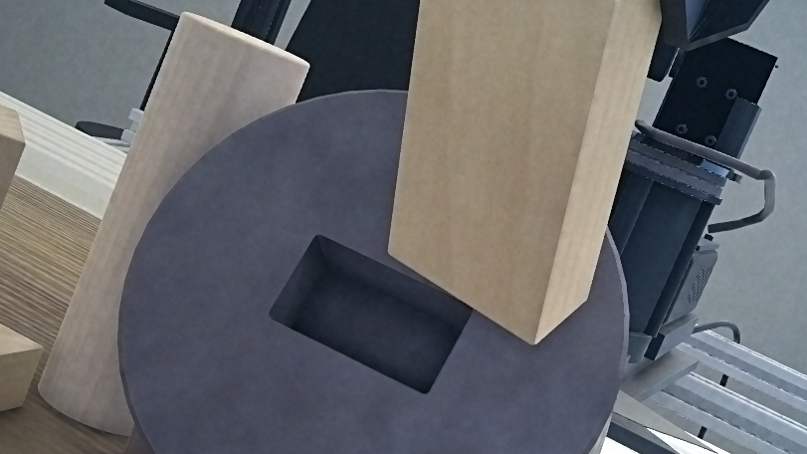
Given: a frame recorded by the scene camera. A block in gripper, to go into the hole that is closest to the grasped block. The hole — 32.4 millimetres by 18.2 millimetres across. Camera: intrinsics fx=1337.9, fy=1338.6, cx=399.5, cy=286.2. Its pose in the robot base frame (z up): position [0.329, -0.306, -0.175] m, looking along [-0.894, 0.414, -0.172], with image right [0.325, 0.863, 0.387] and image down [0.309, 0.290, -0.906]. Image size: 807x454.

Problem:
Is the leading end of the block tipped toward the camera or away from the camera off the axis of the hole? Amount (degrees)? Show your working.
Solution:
Leading end at (486, 277)
50 mm back along its center line: (542, 3)
If it were straight, that would be at (483, 126)
The difference has a component of 135.9 px away from the camera
At about 6.73 px/mm, that's 135.9 / 6.73 = 20.2 mm
Its back end leans asin(20.2 / 50) = 24° that way, so its leading end points toward the camera
Answer: Toward, 24°
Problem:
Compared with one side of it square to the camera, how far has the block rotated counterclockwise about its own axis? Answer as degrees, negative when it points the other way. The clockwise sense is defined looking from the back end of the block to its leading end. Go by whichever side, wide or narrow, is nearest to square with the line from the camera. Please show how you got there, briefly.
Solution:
Across its leading end, its midline runs from (414, 234) to (562, 324)
Square to the camera, that would run from (396, 259) to (577, 296)
So it's rolled about 29° clockwise
Answer: -29
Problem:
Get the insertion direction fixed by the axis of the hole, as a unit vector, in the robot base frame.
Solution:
[-0.69, 0.55, -0.47]
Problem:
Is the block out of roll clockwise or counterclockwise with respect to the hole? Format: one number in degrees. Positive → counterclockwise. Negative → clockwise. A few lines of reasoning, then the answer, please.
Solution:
Across its leading end, its midline runs from (414, 234) to (562, 324)
Matched to the hole, that would run from (404, 243) to (570, 314)
So it's rolled about 12° clockwise
Answer: -12
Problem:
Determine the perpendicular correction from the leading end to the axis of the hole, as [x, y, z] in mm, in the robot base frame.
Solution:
[-9.9, -17.5, -5.8]
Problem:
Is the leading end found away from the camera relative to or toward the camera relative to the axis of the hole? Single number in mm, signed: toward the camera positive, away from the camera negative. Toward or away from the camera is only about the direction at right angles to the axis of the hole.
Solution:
6.0
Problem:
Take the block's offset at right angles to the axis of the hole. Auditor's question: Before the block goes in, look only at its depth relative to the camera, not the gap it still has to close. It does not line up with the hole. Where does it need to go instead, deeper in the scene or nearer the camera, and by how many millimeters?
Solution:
Deeper in the scene, 6.0 mm
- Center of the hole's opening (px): (370, 312)
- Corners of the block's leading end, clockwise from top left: (385, 255), (443, 213), (588, 300), (533, 349)
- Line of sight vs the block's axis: 49°
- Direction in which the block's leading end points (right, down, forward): [-0.11, 0.73, 0.67]
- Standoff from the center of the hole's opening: 23.6 mm
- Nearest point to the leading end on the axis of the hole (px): (357, 260)
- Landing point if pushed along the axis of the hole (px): (487, 328)
